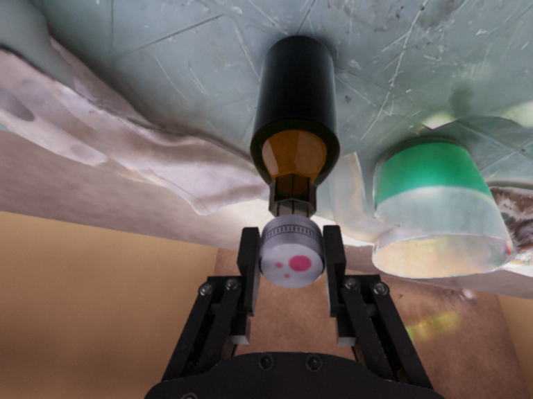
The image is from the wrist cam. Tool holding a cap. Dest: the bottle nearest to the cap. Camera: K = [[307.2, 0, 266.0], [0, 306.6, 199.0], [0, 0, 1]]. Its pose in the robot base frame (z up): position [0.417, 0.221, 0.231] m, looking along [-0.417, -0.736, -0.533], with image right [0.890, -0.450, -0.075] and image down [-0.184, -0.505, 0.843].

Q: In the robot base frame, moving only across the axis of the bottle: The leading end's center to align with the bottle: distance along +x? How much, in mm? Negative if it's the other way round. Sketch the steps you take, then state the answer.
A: Move right ≈ -0.1 mm, along [0.92, -0.40, 0.00]
Move to the far side ≈ -1.6 mm, along [-0.40, -0.92, 0.00]
x: -0.1 × 0.92 + -1.6 × -0.4 = 0.5 mm
Answer: +0.5
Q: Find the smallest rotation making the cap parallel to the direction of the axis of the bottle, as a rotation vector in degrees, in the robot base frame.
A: [21, -11, 0]
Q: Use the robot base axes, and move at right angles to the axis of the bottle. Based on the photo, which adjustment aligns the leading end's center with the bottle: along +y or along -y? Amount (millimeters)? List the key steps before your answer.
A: Move right ≈ -0.1 mm, along [0.92, -0.40, 0.00]
Move to the far side ≈ -1.6 mm, along [-0.40, -0.92, 0.00]
y: -0.1 × -0.4 + -1.6 × -0.92 = 1.5 mm
Answer: 1.5 mm +y
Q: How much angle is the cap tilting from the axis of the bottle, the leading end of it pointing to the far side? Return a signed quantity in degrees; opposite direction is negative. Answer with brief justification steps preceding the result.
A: Leading end at (291, 238)
10 mm back along its center line: (291, 253)
If it were straight, that would be at (290, 258)
The difference has a component of 3.4 px to the near side
At about 0.84 px/mm, that's 3.4 / 0.84 = 4.0 mm
Its rear end leans asin(4.0 / 10) = 24° that way, so its leading end points to the far side
Answer: +24
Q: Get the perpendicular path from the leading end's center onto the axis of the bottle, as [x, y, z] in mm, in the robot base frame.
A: [0.5, 1.5, 0.0]
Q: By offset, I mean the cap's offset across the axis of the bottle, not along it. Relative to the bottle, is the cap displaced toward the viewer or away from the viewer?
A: Away from the viewer
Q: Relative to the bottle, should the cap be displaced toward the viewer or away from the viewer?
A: Toward the viewer
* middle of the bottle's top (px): (292, 211)
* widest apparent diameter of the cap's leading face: 61 px
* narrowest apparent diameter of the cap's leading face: 46 px
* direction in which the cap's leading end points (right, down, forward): [0.07, -0.55, 0.83]
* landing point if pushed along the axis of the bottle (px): (292, 212)
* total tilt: 24 degrees
